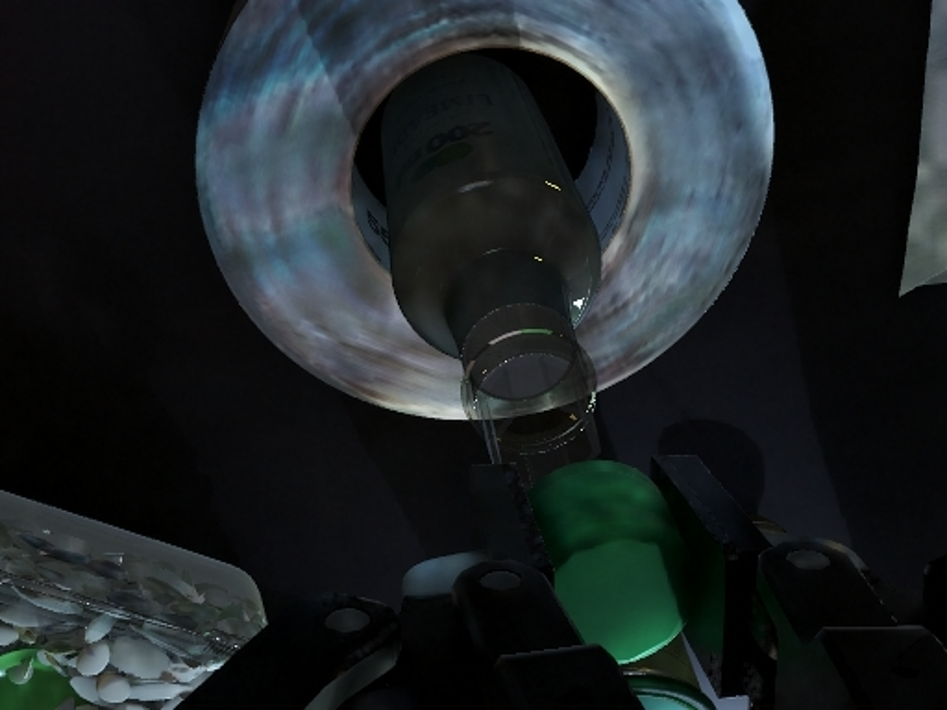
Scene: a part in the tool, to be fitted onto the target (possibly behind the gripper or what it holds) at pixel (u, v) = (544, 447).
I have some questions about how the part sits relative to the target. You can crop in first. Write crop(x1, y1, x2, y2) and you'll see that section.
crop(490, 300, 820, 630)
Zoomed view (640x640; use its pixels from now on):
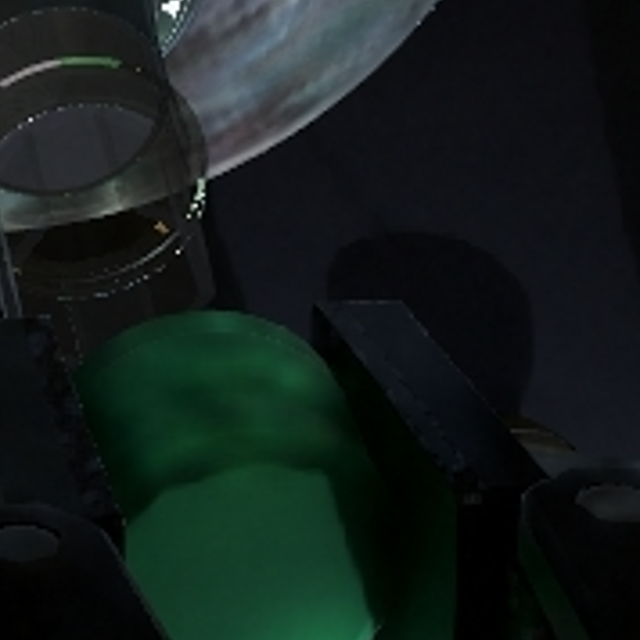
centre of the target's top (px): (105,286)
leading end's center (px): (191,438)
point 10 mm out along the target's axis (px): (124,357)
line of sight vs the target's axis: 38.5°
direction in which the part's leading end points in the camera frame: [-0.11, -0.45, 0.89]
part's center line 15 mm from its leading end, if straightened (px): (230,570)
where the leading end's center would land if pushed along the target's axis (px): (147,288)

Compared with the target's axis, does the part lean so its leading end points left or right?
left

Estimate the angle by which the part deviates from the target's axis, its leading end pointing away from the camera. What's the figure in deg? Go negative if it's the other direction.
5.3

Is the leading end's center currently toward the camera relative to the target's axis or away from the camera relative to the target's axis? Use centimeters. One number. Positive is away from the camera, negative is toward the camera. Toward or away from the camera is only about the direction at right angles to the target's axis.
0.1

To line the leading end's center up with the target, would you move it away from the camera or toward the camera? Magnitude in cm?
toward, 0.1 cm
